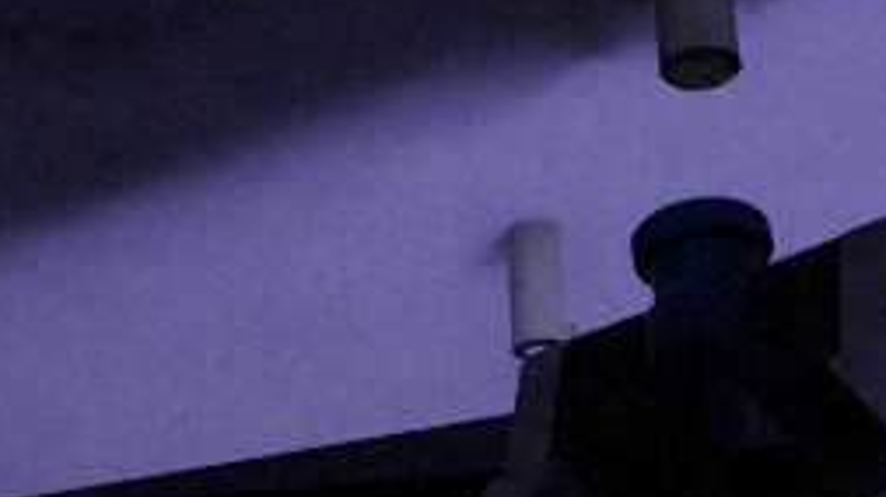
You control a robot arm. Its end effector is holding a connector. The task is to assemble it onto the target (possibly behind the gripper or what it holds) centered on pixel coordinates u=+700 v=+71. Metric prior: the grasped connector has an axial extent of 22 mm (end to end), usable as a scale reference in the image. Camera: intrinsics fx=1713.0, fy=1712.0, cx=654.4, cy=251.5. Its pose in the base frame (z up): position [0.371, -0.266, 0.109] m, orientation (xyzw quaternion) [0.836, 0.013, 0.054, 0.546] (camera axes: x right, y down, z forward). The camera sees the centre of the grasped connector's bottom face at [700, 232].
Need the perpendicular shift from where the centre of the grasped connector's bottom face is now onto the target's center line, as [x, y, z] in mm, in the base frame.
[1.6, 0.2, 0.0]

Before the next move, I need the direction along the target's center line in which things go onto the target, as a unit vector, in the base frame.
[0.00, 0.00, -1.00]

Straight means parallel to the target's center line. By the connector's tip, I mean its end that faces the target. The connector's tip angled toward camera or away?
away

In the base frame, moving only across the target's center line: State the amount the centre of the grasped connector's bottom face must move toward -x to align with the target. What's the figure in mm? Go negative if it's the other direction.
-2

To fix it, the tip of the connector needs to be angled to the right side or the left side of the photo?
It needs to be angled to the right side.

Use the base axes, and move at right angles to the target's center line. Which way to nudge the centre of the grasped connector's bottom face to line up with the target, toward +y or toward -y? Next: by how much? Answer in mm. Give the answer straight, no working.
0 mm
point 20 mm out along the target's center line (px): [718, 251]
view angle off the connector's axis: 59 degrees
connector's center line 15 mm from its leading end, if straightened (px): [713, 377]
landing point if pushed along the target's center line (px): [684, 73]
